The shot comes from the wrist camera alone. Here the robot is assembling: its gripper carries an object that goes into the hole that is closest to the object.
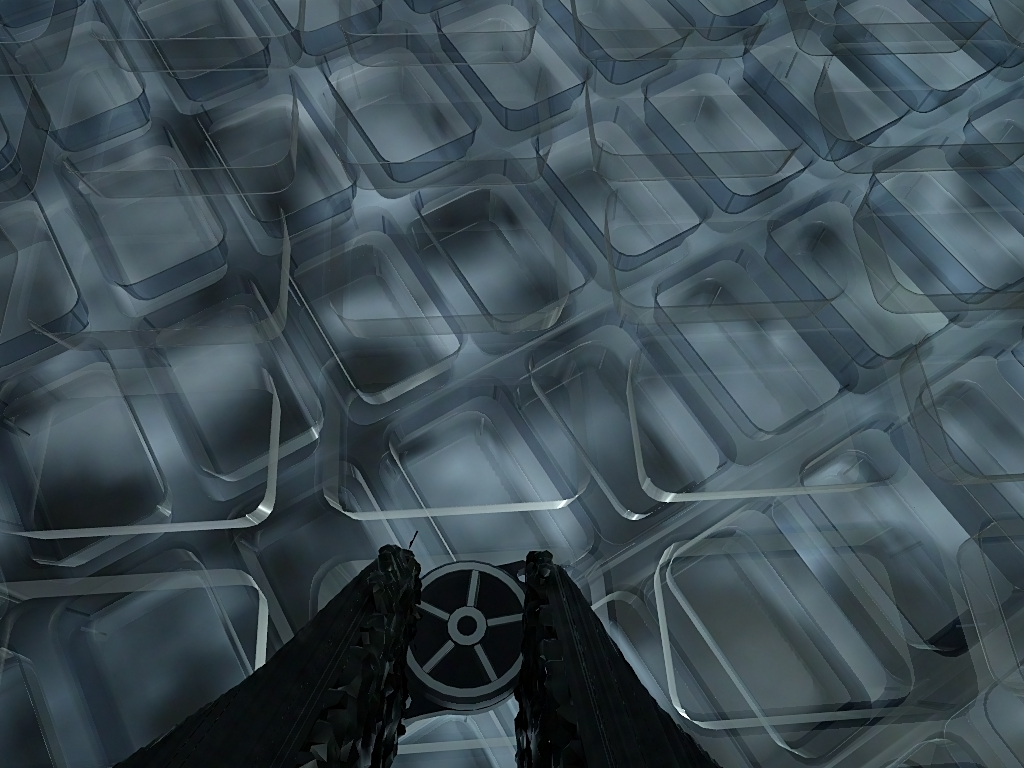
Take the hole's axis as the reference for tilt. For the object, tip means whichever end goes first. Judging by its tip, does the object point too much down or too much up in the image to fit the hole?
down
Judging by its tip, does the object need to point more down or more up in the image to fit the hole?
up
